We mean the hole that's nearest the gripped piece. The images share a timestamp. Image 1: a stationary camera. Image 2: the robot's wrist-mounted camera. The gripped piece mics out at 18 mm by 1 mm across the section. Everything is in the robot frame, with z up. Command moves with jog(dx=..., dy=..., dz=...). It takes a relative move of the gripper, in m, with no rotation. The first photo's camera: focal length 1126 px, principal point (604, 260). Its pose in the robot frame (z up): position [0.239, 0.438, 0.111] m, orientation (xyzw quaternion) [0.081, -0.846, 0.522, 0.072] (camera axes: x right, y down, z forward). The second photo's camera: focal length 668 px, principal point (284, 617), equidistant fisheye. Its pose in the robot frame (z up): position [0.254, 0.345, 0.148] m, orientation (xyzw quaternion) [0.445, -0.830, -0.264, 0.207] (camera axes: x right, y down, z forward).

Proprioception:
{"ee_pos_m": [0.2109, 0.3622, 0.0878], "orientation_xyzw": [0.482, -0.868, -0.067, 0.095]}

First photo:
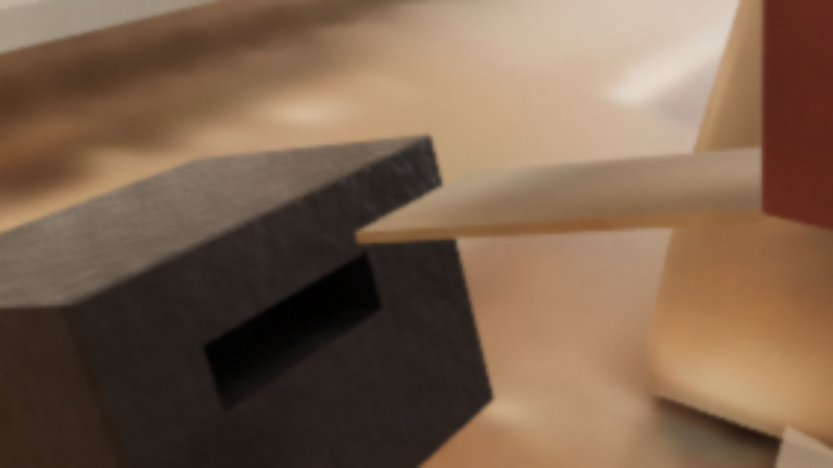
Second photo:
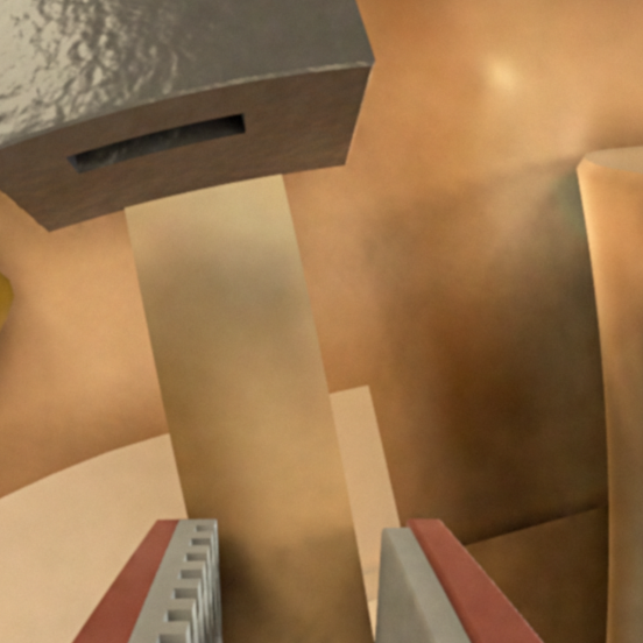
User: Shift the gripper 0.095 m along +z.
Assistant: jog(dx=0.0000, dy=0.0000, dz=0.0950)
